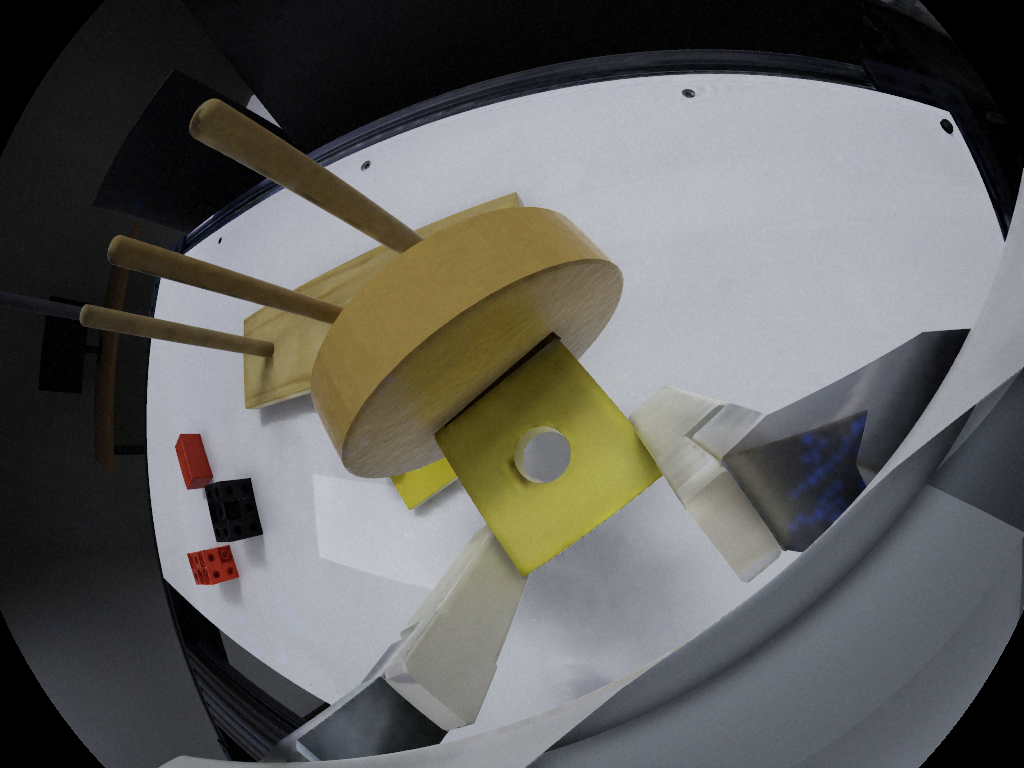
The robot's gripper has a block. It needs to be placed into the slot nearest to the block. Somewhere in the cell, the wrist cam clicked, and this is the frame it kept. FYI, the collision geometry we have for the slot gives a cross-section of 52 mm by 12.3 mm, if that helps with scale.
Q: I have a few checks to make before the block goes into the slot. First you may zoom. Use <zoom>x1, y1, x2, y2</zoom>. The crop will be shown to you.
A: <zoom>300, 210, 670, 580</zoom>
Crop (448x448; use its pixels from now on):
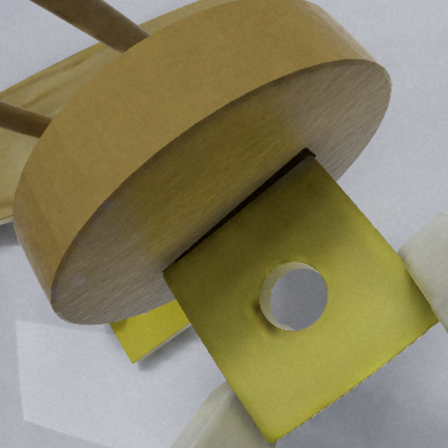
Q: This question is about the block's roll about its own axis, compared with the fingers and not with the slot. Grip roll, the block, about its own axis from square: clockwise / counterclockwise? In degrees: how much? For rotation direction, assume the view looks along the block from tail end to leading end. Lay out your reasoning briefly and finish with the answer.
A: Across its leading end, its midline runs from (169, 278) to (315, 161)
Square in the fingers, that would run from (176, 279) to (311, 156)
So it's rolled about 8° clockwise
So: clockwise, 8 deg
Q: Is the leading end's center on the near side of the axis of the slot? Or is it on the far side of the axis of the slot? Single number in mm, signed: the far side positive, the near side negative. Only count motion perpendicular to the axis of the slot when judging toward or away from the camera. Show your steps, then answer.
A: Leading end at (240, 221), slot at (237, 214)
Gap along the axis ≈ 2.8 mm
Pushed straight in, it lands at (235, 212)
Its miss has a component of 3.2 px to the near side
Scale that way ≈ 1.08 px/mm
Offset = 3.2 / 1.08 = 3.0 mm
So: -3.0
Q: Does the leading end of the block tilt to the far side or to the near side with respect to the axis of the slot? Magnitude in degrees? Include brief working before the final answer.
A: If it were straight, the block would be seen about 74° from end-on
It's seen about 65° from end-on
Its tail end leans 74 - 65 = 9° to the near side, so its leading end points to the far side
So: far side, 9 deg
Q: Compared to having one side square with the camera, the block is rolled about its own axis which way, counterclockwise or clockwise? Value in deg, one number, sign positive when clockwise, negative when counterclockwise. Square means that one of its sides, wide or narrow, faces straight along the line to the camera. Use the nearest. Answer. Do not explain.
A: -7
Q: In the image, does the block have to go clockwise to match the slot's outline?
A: No.
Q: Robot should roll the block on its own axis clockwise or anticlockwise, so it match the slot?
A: anticlockwise
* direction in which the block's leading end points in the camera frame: [-0.55, -0.72, 0.42]
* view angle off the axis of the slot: 74 deg
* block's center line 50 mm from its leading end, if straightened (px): (356, 378)
